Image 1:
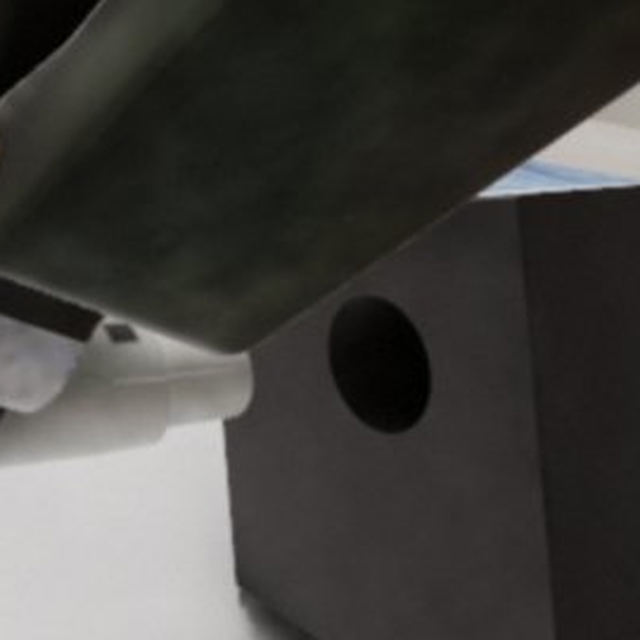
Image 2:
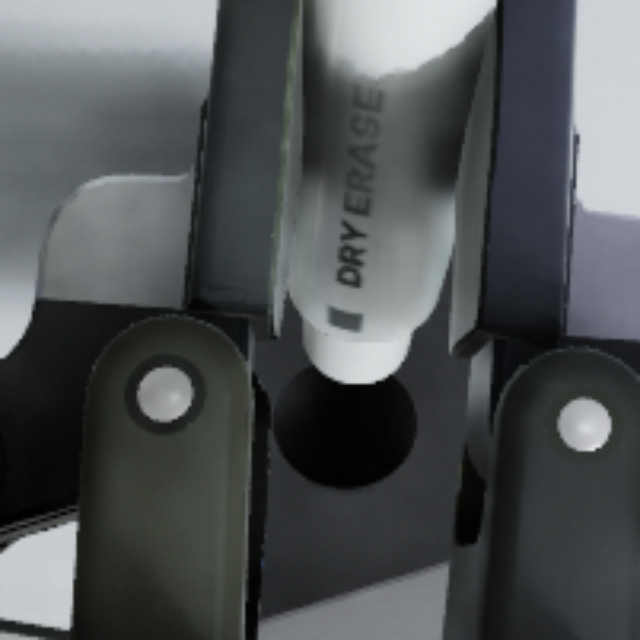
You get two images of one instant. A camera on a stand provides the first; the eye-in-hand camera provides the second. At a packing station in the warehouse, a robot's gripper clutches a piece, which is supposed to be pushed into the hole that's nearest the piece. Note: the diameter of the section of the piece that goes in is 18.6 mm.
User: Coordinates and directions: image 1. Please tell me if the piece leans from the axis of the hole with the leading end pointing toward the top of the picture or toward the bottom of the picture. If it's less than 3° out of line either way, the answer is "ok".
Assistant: ok
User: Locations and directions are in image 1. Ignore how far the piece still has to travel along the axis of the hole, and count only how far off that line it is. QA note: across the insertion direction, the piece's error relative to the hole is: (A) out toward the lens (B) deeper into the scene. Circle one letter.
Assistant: A
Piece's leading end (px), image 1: [229, 369]
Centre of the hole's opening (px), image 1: [375, 363]
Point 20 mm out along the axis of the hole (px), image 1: [259, 378]
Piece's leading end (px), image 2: [355, 341]
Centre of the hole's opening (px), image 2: [345, 421]
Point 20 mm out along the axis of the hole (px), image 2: [351, 348]
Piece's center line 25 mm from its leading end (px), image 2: [370, 221]
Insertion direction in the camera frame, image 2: [-0.06, 0.60, 0.80]
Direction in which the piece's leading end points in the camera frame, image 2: [-0.08, 0.59, 0.80]
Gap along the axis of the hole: 25.1 mm
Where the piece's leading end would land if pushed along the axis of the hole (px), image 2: [347, 433]
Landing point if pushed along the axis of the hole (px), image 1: [376, 350]
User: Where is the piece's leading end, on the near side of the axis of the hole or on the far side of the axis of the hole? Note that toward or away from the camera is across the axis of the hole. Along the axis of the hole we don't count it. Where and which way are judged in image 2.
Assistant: Near side
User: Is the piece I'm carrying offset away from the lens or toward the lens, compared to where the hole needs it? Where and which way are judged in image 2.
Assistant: It's offset toward the lens.
